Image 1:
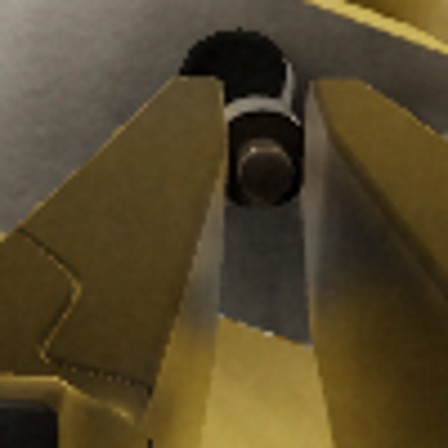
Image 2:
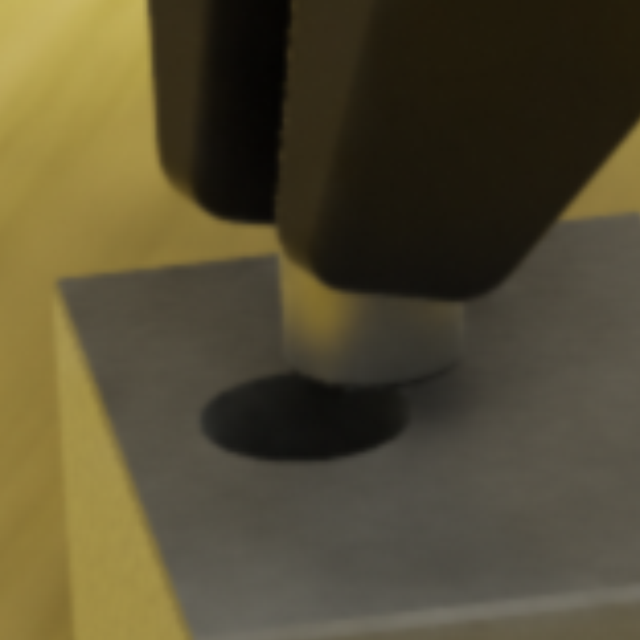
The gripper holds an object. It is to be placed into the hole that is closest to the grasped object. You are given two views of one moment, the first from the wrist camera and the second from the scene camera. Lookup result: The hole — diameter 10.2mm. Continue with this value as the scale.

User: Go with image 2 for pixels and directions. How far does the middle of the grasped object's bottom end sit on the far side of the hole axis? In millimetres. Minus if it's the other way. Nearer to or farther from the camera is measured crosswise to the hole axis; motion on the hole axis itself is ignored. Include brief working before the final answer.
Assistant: Leading end at (375, 357), hole at (305, 416)
Gap along the axis ≈ 1.1 mm
Pushed straight in, it lands at (376, 377)
Its miss has a component of 35.0 px away from the camera
Scale that way ≈ 8.74 px/mm
Offset = 35.0 / 8.74 = 4.0 mm
Answer: +4.0
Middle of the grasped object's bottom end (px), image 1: (255, 143)
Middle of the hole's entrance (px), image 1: (235, 86)
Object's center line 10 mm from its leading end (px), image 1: (263, 167)
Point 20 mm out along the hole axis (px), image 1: (243, 124)
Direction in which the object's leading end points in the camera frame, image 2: [0.05, 0.95, 0.32]
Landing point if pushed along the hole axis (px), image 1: (254, 141)
